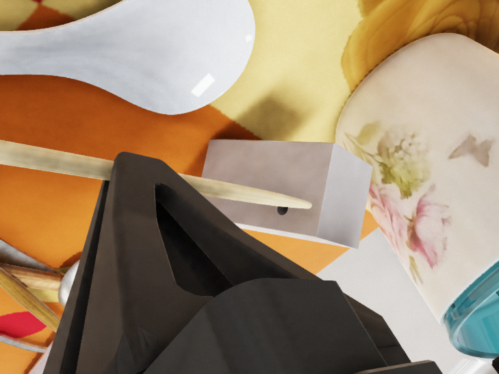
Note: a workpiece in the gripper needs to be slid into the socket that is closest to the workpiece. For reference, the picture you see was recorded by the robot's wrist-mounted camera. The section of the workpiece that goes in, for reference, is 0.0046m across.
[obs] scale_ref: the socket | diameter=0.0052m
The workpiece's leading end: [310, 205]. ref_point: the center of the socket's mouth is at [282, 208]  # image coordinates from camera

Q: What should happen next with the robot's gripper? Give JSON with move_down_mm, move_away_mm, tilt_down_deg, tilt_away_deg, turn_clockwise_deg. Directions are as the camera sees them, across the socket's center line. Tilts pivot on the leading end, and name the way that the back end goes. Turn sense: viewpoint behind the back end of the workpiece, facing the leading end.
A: {"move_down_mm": 5.1, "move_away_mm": 13.7, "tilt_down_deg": -7, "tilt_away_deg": -7, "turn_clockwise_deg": 0}
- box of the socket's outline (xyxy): [277, 202, 287, 215]
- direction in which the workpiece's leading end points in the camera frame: [0.71, 0.13, 0.69]
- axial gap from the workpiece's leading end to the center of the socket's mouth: 3 mm
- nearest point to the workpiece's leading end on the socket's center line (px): [278, 207]
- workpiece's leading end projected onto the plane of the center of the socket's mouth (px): [313, 206]
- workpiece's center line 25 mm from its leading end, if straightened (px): [274, 191]
